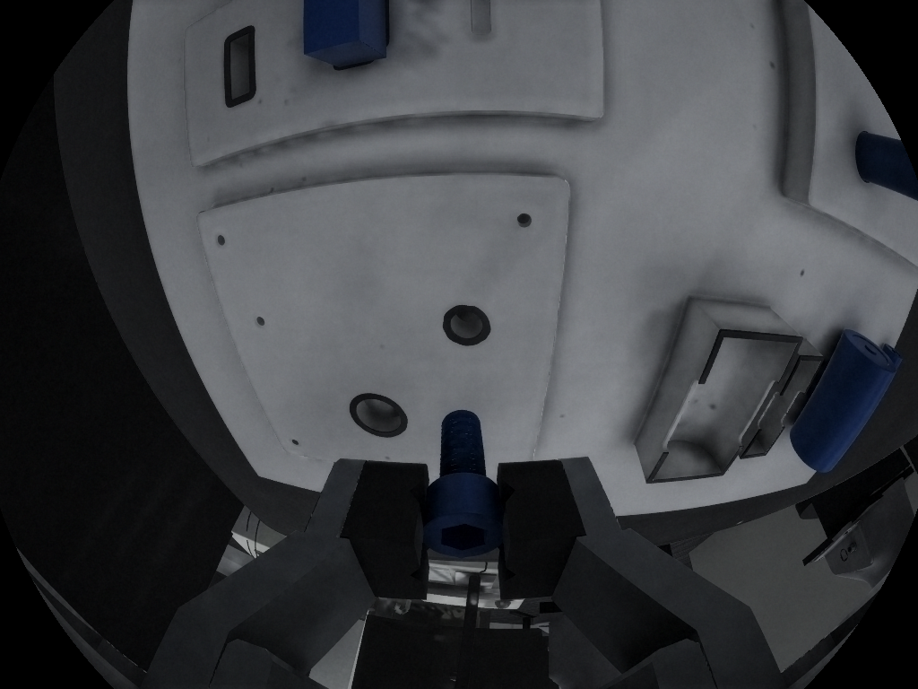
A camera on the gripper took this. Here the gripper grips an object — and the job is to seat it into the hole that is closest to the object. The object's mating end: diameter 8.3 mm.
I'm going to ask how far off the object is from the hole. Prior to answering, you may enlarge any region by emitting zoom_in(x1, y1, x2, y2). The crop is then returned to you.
zoom_in(300, 300, 610, 610)
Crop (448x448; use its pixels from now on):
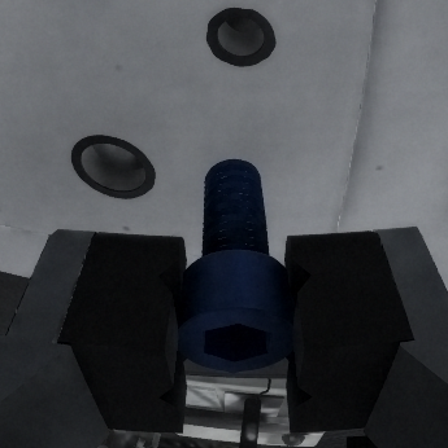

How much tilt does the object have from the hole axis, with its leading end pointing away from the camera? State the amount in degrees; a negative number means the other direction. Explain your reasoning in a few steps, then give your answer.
If it were straight, the object would be seen about 47° from end-on
It's seen about 37° from end-on
Its back end leans 47 - 37 = 10° closer to the camera, so its leading end points farther from the camera
=> +10

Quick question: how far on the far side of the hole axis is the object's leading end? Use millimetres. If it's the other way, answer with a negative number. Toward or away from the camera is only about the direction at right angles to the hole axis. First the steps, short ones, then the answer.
Leading end at [232, 179], hole at [240, 38]
Gap along the axis ≈ 28.8 mm
Pushed straight in, it lands at [249, 71]
Its miss has a component of 31.1 px farther from the camera
Scale that way ≈ 4.45 px/mm
Offset = 31.1 / 4.45 = 7.0 mm
=> +7.0

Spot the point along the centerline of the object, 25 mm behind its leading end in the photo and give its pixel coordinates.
[235, 316]

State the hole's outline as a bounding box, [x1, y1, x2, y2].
[217, 17, 264, 58]

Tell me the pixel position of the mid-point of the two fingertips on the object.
[235, 266]

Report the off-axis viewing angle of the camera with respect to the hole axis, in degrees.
30 degrees

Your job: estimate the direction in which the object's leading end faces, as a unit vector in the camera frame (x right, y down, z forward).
[-0.01, -0.40, 0.91]
